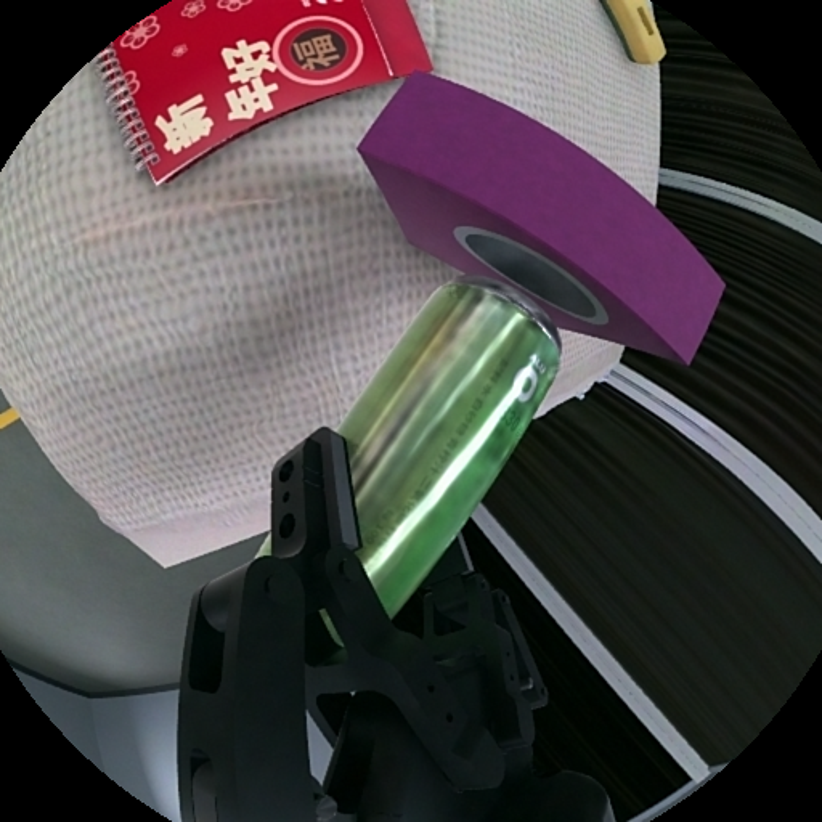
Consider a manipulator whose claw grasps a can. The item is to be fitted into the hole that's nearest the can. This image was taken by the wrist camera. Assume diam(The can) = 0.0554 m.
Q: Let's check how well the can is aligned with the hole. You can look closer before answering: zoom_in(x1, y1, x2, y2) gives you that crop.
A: zoom_in(180, 140, 630, 590)
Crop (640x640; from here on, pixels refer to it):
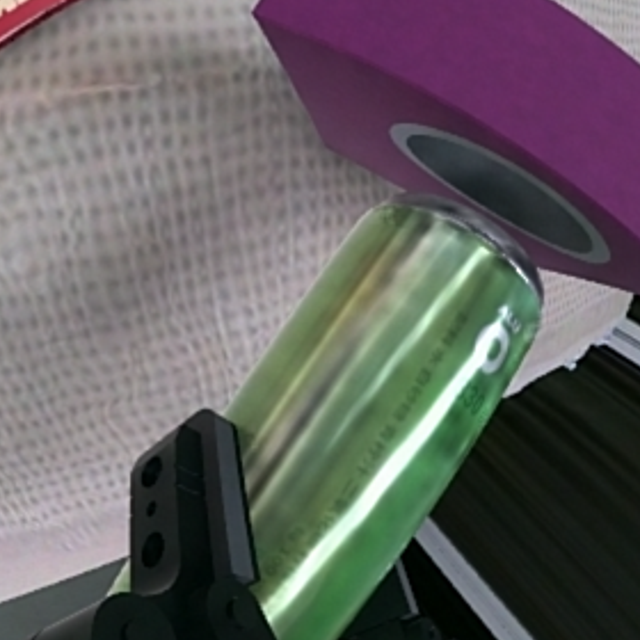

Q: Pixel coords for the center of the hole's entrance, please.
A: (499, 194)

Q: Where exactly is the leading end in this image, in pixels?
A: (460, 257)

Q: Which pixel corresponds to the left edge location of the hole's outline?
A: (406, 143)

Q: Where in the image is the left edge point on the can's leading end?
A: (381, 209)

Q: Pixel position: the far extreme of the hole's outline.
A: (490, 210)

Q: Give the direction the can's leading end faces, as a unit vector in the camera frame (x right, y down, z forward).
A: [0.56, -0.82, 0.08]

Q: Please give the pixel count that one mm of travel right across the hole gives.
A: 3.7

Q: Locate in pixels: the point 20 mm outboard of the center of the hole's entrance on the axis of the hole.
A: (463, 256)

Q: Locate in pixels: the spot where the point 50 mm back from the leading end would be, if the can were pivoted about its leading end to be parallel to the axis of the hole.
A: (369, 408)

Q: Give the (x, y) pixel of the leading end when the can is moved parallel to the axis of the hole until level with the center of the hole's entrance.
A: (497, 193)

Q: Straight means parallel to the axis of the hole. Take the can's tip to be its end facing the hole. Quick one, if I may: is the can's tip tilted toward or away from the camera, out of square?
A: Away
